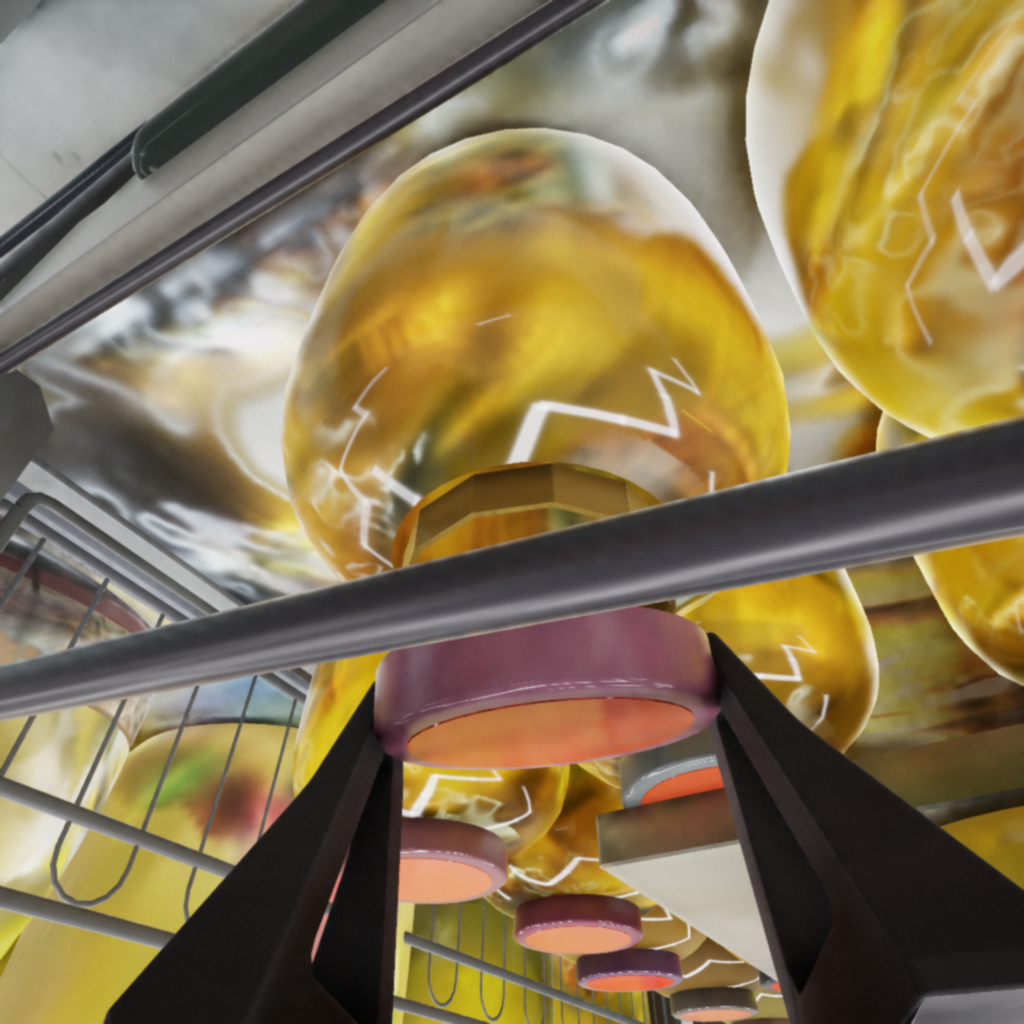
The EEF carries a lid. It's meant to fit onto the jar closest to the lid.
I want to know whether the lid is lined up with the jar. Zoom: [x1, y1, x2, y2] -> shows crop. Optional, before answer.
[390, 440, 850, 900]
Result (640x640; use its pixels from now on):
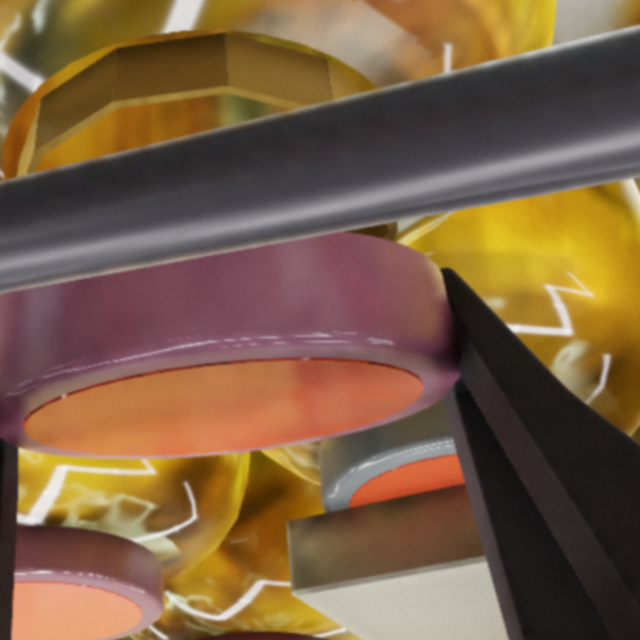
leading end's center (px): (213, 318)
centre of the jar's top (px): (207, 222)
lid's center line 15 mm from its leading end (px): (223, 415)
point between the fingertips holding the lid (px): (214, 323)
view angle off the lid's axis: 73°
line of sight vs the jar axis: 53°
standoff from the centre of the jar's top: 1.22 cm
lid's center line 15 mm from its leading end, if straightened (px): (216, 407)
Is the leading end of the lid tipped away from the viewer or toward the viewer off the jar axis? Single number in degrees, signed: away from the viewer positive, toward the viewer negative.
-14
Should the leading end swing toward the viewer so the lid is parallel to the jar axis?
no
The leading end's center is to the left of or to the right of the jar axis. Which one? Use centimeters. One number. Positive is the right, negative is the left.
0.03
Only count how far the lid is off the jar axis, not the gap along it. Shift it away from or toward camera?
Toward
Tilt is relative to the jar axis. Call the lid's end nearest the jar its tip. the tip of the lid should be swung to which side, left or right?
right
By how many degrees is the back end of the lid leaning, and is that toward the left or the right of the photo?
4°, toward the right.
